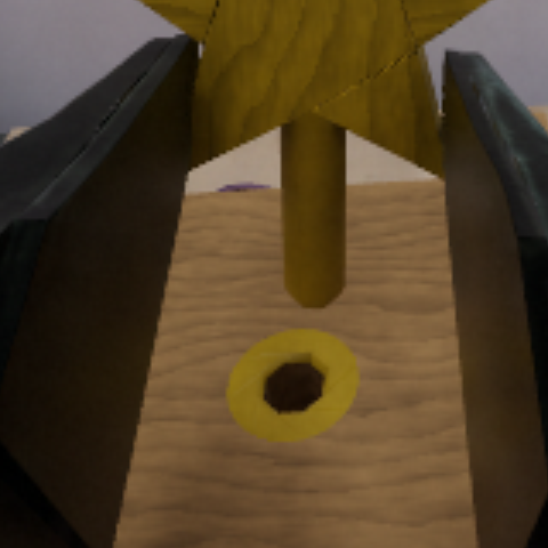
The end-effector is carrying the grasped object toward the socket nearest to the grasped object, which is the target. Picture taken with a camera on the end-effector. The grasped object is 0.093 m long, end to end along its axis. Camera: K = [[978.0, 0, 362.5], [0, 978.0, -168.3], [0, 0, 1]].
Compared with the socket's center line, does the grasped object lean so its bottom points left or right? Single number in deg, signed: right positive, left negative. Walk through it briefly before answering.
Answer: Bottom at (315, 290)
50 mm back along its center line: (312, 37)
If it were straight, that would be at (278, 27)
The difference has a component of 31.1 px right
At about 6.72 px/mm, that's 31.1 / 6.72 = 4.6 mm
Its upper end leans asin(4.6 / 50) = 5° that way, so its bottom points left
Answer: -5

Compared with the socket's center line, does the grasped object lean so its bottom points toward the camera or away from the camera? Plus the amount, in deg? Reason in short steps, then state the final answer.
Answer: If it were straight, the grasped object would be seen about 47° from end-on
It's seen about 43° from end-on
Its upper end leans 47 - 43 = 4° toward the camera, so its bottom points away from the camera
Answer: Away, 4°

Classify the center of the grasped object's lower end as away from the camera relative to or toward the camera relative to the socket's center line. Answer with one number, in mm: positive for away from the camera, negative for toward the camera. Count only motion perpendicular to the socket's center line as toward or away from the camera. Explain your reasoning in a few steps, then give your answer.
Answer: Bottom at (315, 290), socket at (293, 382)
Gap along the axis ≈ 26.0 mm
Pushed straight in, it lands at (331, 408)
Its miss has a component of 34.0 px toward the camera
Scale that way ≈ 4.74 px/mm
Offset = 34.0 / 4.74 = 7.2 mm
Answer: -7.2
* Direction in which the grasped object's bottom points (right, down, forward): [-0.01, 0.93, 0.38]
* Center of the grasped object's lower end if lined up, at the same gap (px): (275, 267)
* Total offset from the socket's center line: 9.4 mm
